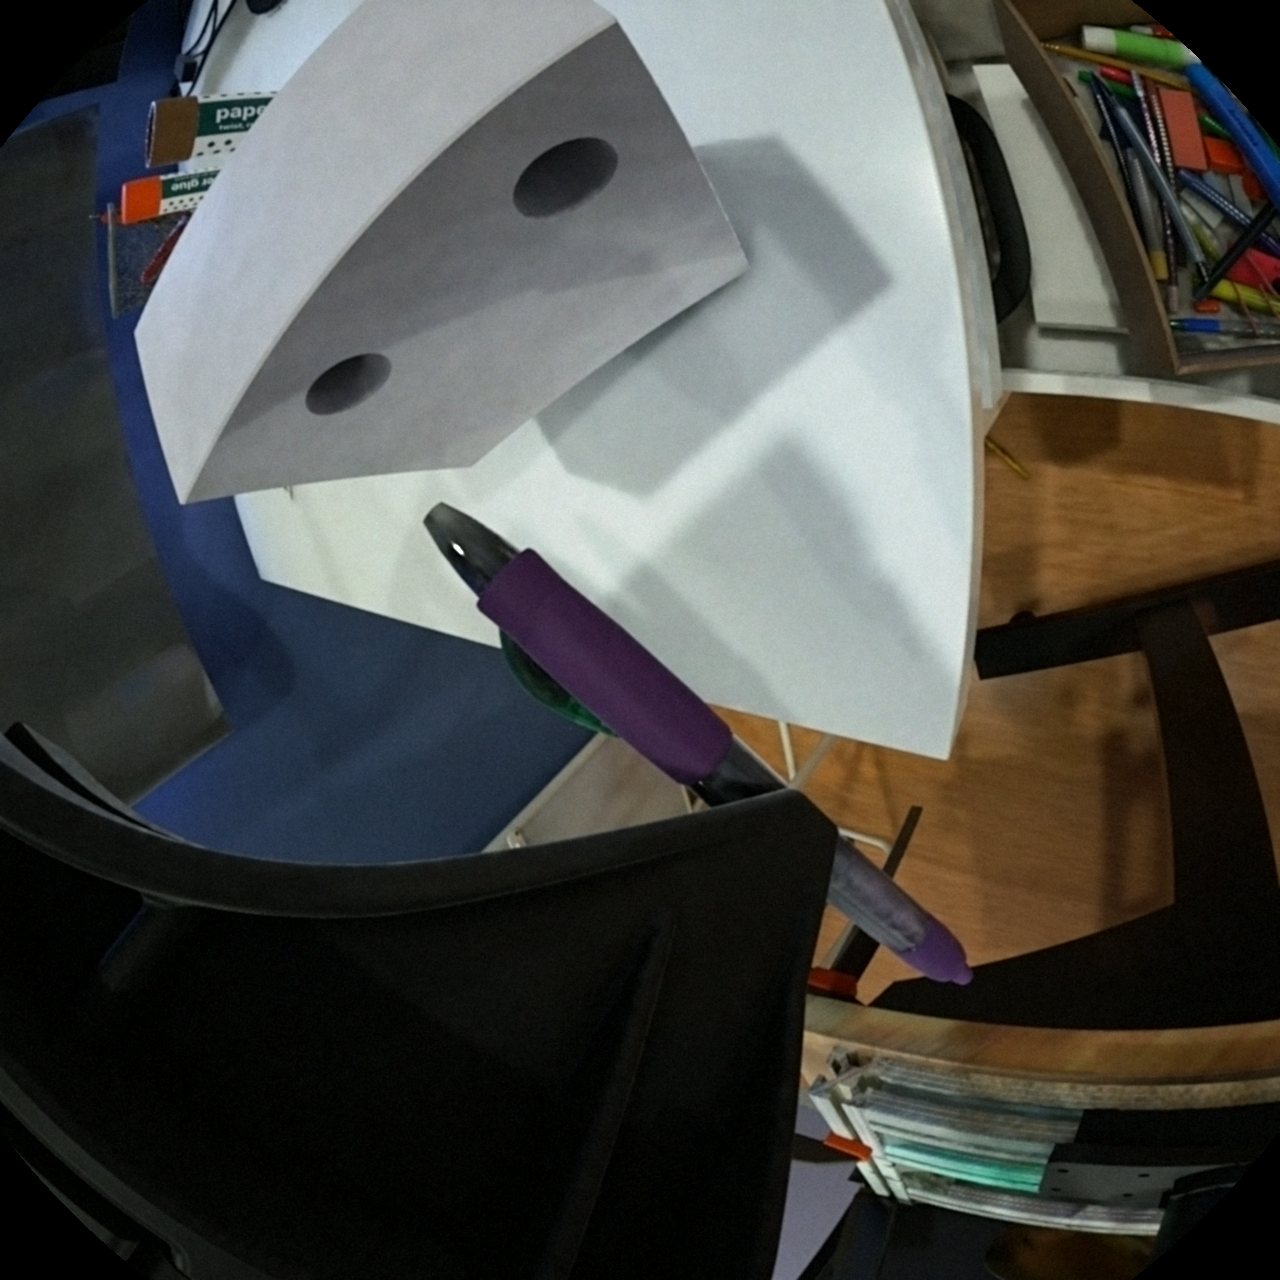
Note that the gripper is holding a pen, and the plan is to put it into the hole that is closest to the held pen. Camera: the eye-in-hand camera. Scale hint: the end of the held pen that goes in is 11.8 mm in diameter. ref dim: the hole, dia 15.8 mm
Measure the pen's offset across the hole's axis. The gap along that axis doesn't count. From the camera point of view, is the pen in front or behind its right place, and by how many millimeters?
In front, 5.3 mm

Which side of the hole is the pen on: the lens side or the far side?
the lens side

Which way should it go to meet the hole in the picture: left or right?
Left

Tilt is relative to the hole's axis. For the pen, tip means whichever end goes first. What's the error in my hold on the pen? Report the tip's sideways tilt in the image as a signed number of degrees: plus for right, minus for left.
-17°

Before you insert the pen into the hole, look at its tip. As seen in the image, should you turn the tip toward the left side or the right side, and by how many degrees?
The right side, 17 degrees

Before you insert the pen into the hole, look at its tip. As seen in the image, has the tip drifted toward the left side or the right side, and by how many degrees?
The left side, 17 degrees
